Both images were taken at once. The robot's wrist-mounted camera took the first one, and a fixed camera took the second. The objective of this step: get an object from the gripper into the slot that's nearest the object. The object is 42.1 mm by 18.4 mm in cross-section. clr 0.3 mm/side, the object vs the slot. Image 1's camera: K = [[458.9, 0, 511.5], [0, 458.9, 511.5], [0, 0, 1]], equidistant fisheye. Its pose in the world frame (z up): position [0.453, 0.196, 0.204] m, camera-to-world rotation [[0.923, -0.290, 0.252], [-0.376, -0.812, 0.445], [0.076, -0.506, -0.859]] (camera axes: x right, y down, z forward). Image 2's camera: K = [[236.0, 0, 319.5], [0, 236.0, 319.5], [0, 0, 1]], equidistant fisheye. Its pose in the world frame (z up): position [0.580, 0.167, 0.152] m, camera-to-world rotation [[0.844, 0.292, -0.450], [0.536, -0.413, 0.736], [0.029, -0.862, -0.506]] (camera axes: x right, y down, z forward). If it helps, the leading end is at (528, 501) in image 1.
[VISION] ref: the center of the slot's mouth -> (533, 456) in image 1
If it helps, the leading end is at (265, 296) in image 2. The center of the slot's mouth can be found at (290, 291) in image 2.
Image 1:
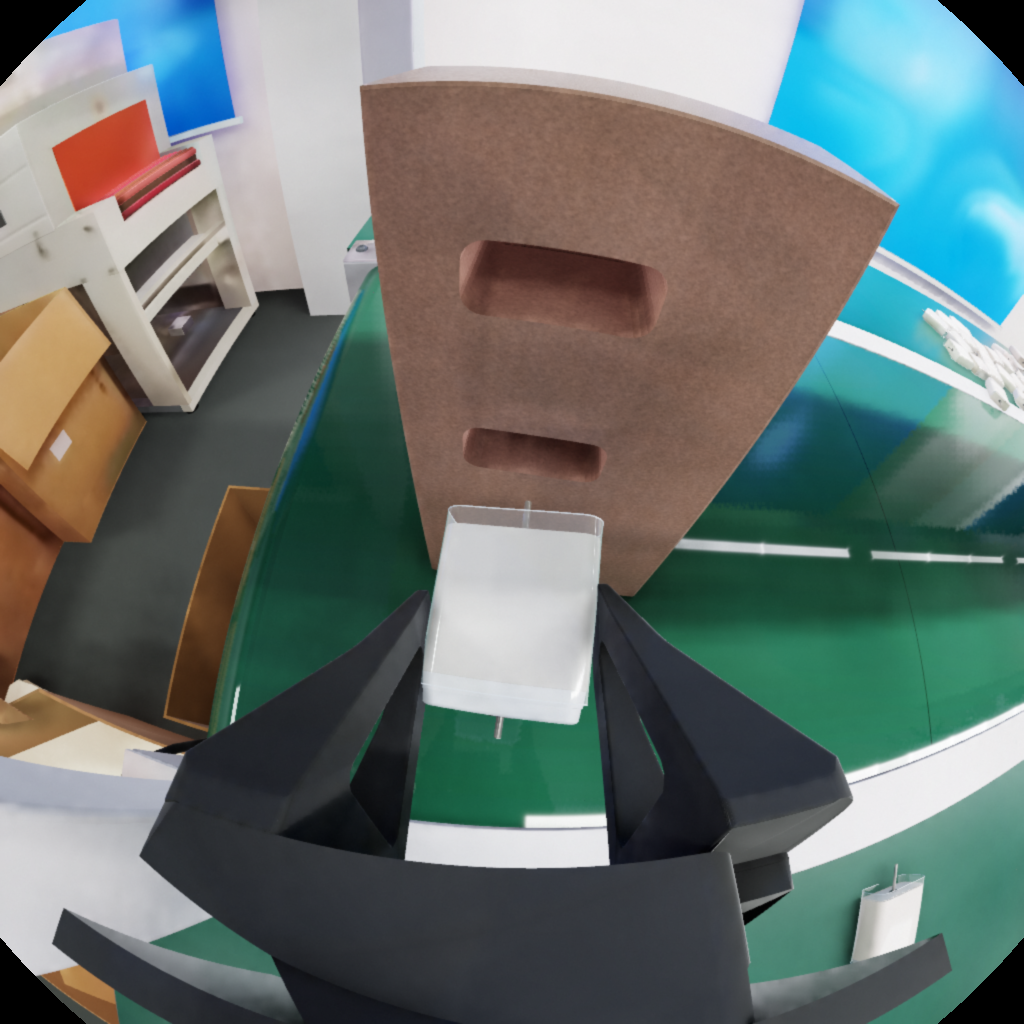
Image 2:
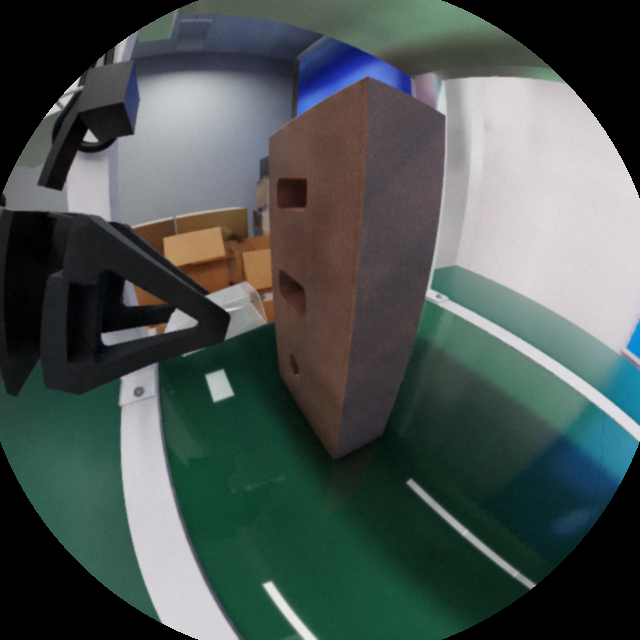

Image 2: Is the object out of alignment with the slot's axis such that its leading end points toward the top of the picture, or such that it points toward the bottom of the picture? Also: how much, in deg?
8° up

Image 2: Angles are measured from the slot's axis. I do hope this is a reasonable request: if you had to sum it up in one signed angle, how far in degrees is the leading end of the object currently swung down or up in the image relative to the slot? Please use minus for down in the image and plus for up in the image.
+8°

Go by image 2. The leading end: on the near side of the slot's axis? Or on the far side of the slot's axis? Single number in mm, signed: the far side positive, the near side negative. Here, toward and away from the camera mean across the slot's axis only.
0

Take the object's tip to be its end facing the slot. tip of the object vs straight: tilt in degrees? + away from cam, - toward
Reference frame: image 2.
-3°

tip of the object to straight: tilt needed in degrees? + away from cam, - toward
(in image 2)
+3°

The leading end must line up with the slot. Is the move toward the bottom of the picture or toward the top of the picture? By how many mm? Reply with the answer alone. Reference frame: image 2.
0 mm

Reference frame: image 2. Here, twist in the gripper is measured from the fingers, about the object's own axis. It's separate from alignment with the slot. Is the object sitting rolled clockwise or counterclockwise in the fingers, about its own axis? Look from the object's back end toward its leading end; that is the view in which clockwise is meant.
Counterclockwise

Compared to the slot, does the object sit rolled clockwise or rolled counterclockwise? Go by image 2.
Counterclockwise

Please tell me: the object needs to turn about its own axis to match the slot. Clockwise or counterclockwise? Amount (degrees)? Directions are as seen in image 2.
10° clockwise

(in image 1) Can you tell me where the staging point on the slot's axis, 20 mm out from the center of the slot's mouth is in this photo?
(526, 513)

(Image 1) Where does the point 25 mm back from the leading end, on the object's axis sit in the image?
(517, 589)

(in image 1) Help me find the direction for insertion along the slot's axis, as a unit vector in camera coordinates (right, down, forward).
[0.13, -0.85, 0.51]

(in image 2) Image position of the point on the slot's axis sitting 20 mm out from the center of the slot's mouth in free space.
(258, 297)

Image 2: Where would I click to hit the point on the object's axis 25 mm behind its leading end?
(224, 311)

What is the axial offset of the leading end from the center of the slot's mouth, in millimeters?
16

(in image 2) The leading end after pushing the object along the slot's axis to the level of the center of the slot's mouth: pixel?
(291, 291)

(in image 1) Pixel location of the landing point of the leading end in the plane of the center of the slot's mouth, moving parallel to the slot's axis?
(534, 456)

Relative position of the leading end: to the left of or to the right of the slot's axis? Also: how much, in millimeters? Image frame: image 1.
0 mm

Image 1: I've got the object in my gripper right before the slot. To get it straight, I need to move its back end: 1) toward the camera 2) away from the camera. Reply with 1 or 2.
1

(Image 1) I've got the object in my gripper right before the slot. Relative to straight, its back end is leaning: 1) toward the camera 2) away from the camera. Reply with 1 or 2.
2
